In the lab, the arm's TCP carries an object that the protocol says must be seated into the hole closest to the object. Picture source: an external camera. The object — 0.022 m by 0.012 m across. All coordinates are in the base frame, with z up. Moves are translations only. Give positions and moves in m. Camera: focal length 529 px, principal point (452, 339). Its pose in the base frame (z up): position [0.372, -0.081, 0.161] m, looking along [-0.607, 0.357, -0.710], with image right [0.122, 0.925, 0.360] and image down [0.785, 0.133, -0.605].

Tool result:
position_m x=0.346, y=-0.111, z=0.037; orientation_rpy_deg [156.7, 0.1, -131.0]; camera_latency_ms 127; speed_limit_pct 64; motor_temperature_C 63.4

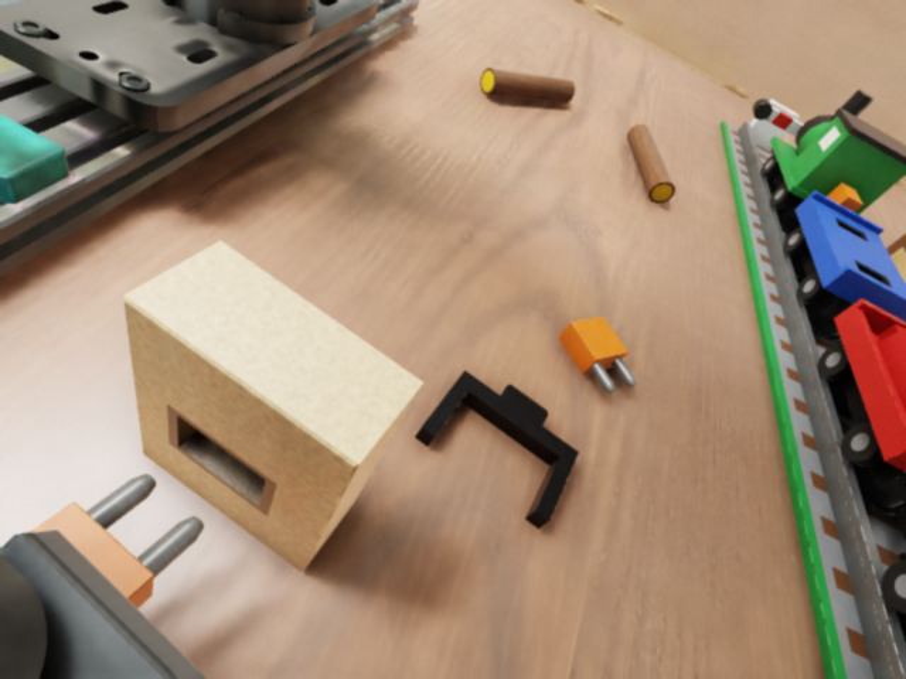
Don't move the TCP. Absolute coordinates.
x=0.346, y=-0.111, z=0.037
